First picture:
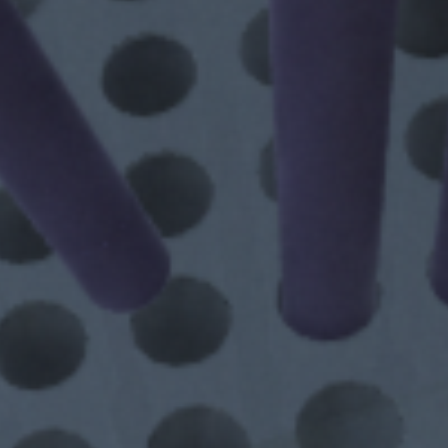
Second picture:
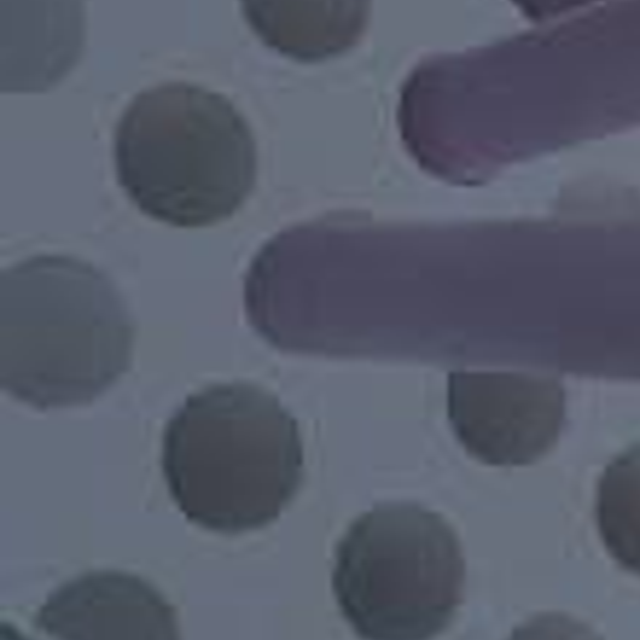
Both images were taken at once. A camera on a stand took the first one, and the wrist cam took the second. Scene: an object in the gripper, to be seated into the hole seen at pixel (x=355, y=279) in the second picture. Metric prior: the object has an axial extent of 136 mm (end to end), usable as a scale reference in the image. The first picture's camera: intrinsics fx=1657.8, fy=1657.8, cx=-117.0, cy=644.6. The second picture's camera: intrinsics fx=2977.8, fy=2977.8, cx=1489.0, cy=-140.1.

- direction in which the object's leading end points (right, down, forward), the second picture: [-0.65, 0.10, 0.75]
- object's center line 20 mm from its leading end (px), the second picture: (425, 292)
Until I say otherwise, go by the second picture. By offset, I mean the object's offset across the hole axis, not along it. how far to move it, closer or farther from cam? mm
farther, 5.3 mm
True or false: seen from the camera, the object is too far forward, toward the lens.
True
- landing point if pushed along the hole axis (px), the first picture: (134, 293)
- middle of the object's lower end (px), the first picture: (131, 277)
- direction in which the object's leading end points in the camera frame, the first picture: [0.44, 0.25, 0.86]
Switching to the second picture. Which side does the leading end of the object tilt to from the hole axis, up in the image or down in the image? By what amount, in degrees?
6° up
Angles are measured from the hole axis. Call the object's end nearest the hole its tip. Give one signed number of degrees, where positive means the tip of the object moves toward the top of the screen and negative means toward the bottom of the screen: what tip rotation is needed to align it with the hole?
-6
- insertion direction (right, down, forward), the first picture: [0.25, 0.26, 0.93]
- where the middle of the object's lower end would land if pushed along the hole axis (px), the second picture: (279, 296)
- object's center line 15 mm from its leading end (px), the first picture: (78, 200)
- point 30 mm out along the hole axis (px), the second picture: (610, 207)
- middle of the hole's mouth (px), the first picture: (180, 319)
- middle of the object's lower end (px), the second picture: (305, 289)
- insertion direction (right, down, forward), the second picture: [-0.74, 0.23, 0.63]
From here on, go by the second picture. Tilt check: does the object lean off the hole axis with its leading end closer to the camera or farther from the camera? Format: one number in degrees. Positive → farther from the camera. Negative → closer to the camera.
10
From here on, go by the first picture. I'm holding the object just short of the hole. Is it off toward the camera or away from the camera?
It's off away from the camera.
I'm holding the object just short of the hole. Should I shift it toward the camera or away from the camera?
I should shift it toward the camera.
